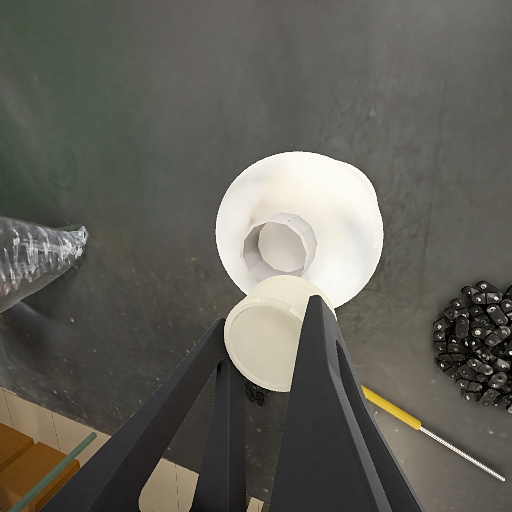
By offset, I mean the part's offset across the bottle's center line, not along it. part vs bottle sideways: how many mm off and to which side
10.2 mm, right
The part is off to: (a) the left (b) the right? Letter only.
b
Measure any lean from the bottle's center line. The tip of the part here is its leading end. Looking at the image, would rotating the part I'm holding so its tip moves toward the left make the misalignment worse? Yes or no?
No
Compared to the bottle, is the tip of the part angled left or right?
Right.
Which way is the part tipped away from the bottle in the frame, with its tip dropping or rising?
dropping
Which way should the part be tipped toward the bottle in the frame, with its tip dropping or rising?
rising
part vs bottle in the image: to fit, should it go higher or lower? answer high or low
high
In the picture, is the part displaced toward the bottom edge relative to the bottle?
Yes
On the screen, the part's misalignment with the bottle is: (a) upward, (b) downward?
(b) downward
